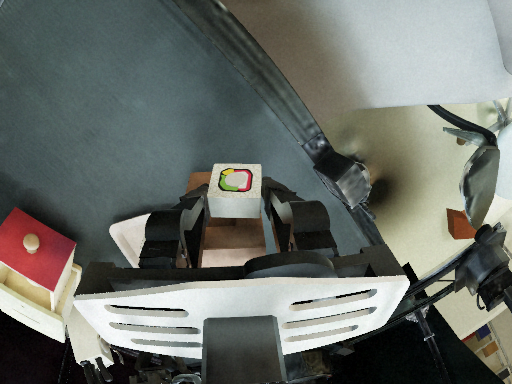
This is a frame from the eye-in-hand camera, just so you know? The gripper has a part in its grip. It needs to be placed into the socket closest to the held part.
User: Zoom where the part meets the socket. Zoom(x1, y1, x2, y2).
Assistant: zoom(150, 120, 340, 310)
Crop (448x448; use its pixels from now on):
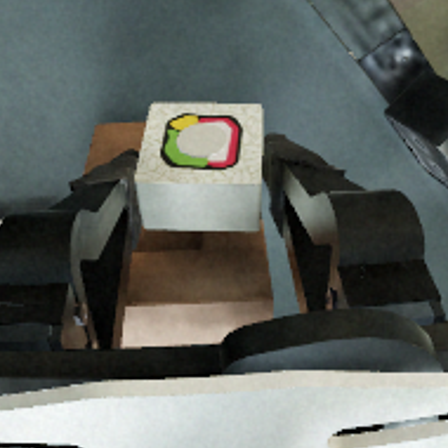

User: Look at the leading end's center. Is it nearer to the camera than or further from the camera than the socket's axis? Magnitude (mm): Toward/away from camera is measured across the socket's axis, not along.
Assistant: nearer, 6.4 mm

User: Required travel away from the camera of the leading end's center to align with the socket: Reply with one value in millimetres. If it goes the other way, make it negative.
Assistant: 6.4

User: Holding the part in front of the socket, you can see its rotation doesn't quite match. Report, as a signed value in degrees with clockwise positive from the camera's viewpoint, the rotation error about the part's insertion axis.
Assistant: +5 degrees

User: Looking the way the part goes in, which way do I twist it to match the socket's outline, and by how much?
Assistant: Counterclockwise, 5°

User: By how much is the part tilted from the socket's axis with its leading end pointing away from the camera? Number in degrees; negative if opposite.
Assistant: 8

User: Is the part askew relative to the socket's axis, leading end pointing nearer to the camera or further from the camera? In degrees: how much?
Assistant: further, 8°

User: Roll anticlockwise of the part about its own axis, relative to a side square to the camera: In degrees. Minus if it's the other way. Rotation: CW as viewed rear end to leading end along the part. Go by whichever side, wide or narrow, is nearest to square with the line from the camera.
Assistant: -7

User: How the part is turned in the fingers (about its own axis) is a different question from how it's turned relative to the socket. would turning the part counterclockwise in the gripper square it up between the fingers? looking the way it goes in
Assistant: yes

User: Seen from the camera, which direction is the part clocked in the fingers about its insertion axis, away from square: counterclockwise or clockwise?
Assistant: clockwise

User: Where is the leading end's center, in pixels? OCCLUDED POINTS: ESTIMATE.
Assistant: (204, 188)

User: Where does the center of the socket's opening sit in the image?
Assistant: (149, 214)

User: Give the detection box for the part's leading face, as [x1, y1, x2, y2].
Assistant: [142, 150, 260, 233]

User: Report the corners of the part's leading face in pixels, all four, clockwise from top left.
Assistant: (157, 150), (260, 151), (260, 233), (142, 230)

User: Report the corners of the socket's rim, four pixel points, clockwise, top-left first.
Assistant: (103, 183), (202, 178), (203, 249), (89, 253)

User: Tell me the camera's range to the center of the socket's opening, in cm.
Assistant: 21.1 cm

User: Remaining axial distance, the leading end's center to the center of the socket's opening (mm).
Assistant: 13.9 mm

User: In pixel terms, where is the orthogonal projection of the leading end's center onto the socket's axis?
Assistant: (145, 183)

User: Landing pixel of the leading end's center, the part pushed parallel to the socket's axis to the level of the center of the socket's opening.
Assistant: (206, 220)
